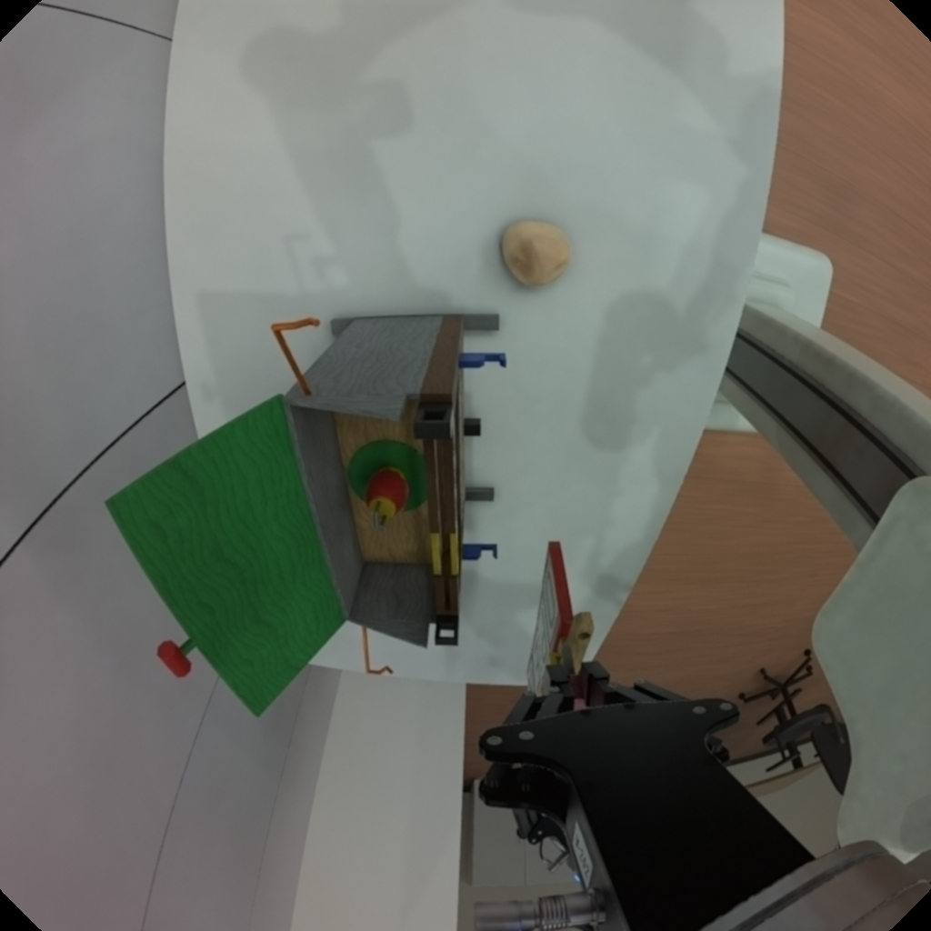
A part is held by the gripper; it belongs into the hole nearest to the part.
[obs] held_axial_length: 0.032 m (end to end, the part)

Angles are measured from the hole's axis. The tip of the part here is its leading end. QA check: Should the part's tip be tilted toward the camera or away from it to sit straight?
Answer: The tip should be tilted 9° away from the camera.
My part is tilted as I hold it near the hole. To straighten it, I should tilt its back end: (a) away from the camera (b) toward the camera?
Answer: b
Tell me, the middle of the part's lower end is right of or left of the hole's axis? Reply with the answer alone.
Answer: Left
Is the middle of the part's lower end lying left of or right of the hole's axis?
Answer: Left
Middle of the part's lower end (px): (565, 643)
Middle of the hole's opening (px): (583, 636)
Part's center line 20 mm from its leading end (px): (570, 680)
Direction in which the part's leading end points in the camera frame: [-0.01, -0.67, 0.74]
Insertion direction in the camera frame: [0.03, -0.56, 0.83]
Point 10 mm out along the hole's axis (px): (586, 653)
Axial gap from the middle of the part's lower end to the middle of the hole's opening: 1.3 mm
